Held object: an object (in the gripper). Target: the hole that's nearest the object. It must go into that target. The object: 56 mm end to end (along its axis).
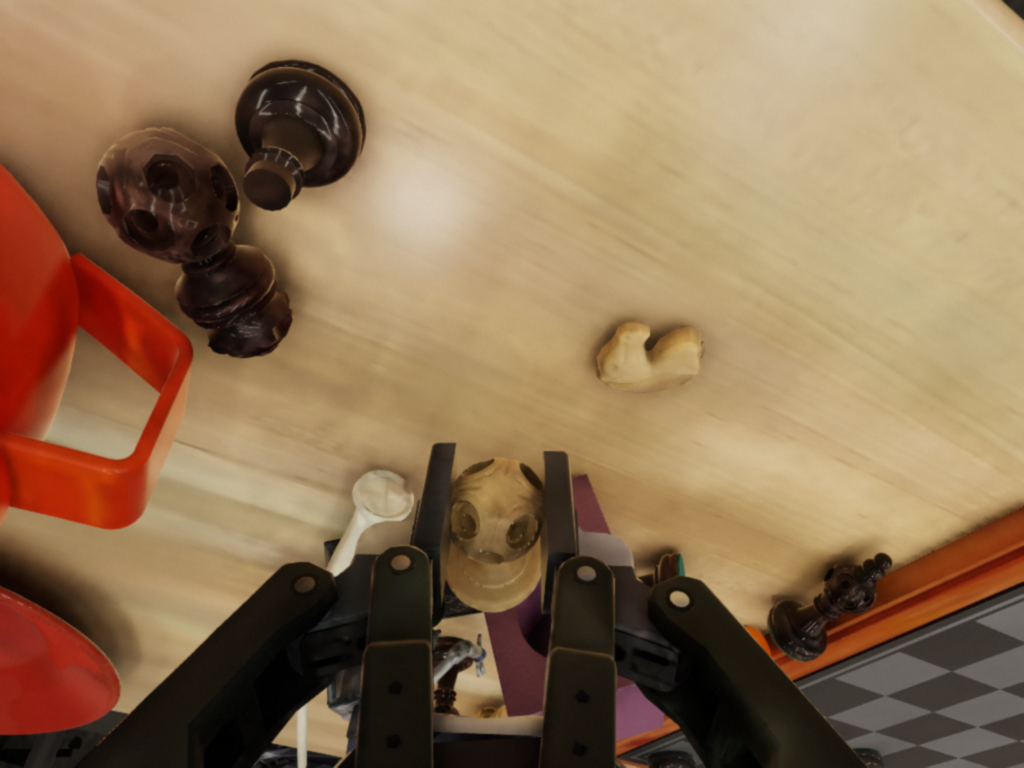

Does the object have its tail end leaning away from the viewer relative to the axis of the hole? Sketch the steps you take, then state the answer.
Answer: If it were straight, the object would be seen about 31° from end-on
It's seen about 17° from end-on
Its tail end leans 31 - 17 = 14° toward the viewer, so its leading end points away from the viewer
Answer: no
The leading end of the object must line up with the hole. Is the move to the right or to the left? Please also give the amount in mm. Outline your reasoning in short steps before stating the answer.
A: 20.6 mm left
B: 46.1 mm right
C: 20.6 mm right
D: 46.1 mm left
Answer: Leading end at (494, 562), hole at (567, 612)
Gap along the axis ≈ 36.1 mm
Pushed straight in, it lands at (507, 617)
Its miss has a component of 59.7 px to the left
Scale that way ≈ 2.9 px/mm
Offset = 59.7 / 2.9 = 20.6 mm
Answer: C
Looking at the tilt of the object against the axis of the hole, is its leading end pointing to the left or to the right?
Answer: left
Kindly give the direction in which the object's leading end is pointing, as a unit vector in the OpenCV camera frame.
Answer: [-0.05, 0.52, 0.85]
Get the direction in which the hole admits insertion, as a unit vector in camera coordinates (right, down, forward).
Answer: [0.11, 0.70, 0.71]
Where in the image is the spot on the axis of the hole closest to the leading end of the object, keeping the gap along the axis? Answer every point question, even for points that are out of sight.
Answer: (560, 556)
